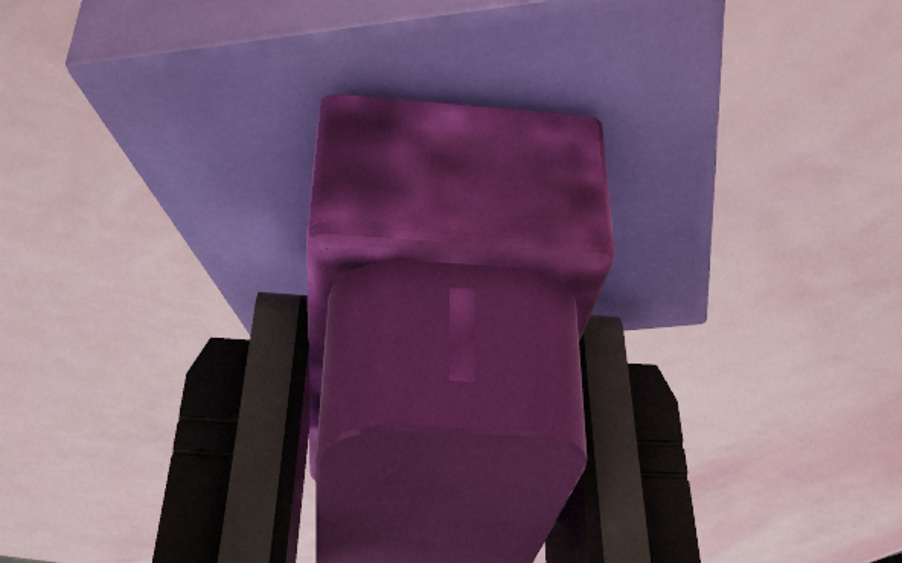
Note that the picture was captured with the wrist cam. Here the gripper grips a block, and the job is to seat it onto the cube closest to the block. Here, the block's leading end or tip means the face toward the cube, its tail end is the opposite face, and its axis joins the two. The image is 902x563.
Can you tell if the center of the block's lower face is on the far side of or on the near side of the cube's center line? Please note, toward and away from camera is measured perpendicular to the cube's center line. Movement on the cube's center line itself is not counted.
Far side
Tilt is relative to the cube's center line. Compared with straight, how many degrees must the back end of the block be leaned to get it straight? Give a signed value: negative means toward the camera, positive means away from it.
+1.6°
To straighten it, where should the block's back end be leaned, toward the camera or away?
It should be leaned away from the camera.
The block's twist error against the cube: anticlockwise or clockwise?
The twist error is clockwise.
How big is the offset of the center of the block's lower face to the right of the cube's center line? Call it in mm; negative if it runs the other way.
-0.2
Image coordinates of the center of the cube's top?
(439, 220)
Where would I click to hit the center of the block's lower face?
(436, 266)
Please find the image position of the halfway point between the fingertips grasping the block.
(433, 384)
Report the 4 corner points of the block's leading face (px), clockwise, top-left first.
(319, 91), (605, 115), (514, 382), (318, 371)
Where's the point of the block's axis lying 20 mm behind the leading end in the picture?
(434, 401)
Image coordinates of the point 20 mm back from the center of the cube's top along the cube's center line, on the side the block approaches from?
(436, 359)
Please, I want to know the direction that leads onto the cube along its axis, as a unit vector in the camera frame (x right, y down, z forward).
[-0.01, -0.86, 0.51]
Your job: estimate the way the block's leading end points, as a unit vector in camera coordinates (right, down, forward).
[-0.01, -0.85, 0.53]
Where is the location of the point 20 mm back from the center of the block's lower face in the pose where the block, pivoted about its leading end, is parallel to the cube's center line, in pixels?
(433, 403)
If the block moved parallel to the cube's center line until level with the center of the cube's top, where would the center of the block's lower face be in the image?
(436, 248)
